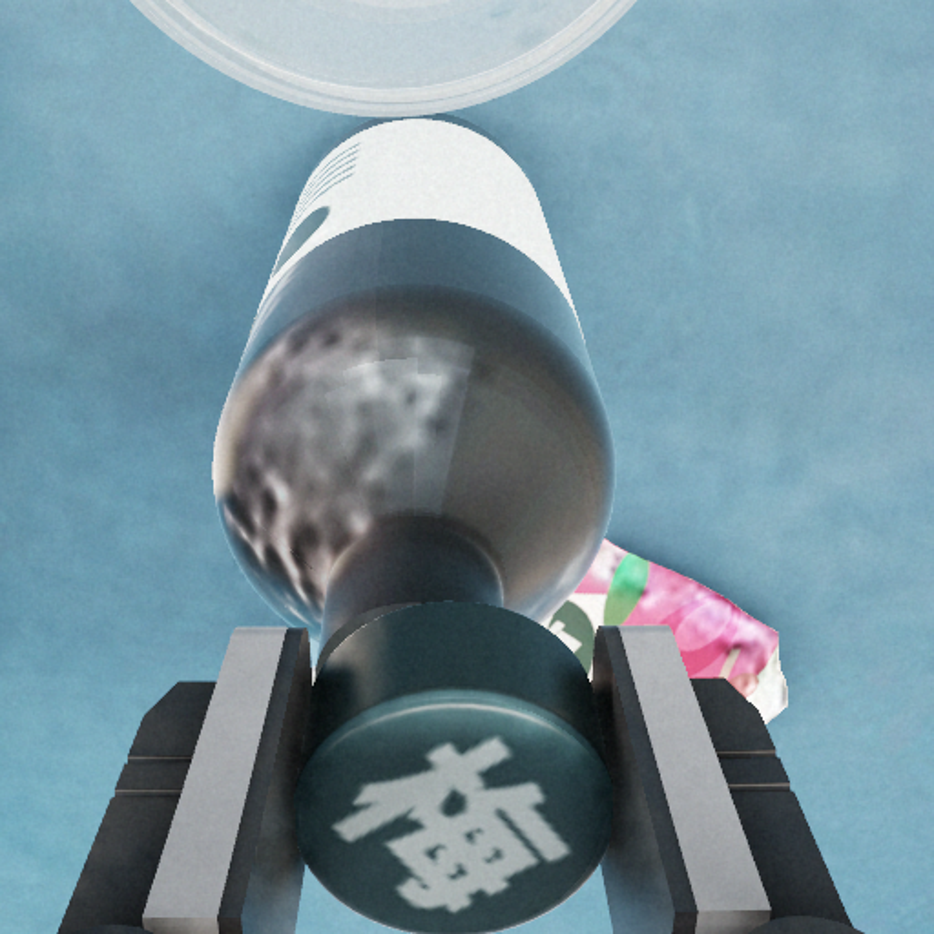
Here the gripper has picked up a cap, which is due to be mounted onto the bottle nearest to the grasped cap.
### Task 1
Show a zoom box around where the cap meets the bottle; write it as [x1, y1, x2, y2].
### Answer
[220, 250, 770, 800]
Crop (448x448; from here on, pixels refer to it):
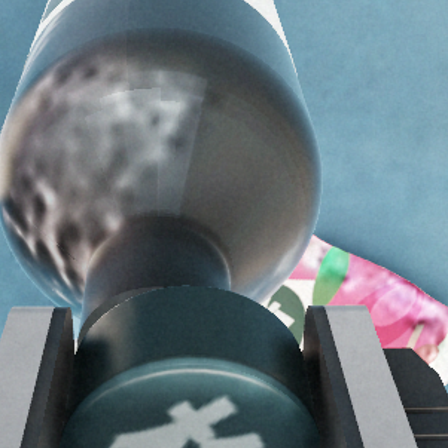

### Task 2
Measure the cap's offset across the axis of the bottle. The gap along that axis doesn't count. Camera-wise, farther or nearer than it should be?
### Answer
Nearer

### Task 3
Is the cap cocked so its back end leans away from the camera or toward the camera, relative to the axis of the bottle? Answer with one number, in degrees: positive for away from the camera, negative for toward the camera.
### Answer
-3

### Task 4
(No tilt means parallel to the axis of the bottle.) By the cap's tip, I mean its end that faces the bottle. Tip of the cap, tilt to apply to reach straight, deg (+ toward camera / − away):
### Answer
3°

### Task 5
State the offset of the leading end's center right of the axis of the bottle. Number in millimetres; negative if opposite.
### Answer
4
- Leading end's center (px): x=188, y=383
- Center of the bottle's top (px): x=156, y=351
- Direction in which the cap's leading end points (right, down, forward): [-0.02, -0.44, 0.90]
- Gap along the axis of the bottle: 18 mm
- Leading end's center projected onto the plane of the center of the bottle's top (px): x=186, y=295
